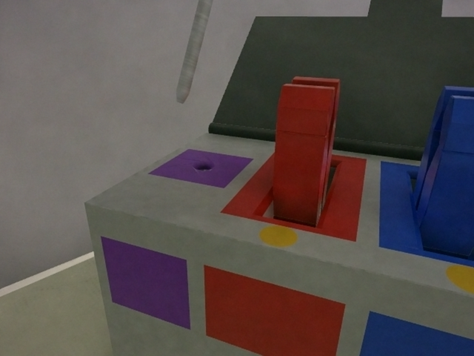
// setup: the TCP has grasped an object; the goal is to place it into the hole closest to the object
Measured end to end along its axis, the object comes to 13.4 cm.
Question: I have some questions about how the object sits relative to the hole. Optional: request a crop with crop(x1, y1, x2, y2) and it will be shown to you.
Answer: crop(80, 10, 270, 200)
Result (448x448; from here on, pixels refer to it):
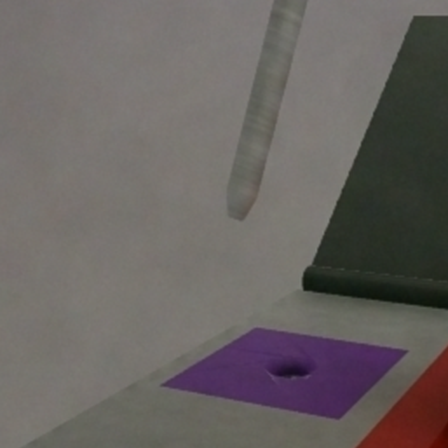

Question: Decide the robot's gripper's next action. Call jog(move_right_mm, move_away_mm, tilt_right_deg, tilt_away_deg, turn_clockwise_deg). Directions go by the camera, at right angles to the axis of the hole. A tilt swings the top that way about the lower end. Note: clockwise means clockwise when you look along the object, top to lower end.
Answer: jog(8.5, 5.1, -17, -11, 0)

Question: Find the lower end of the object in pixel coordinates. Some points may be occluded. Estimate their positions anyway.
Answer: [235, 219]

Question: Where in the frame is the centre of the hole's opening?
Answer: [291, 367]

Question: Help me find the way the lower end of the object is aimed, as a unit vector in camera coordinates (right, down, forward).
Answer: [-0.28, 0.94, 0.18]

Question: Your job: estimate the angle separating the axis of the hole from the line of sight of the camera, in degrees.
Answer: 68°

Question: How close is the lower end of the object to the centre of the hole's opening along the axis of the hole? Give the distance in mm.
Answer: 28.1 mm

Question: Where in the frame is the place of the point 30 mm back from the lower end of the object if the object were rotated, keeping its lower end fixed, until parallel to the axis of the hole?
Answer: [224, 13]

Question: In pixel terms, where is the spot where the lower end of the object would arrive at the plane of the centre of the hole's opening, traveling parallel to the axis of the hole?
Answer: [244, 379]
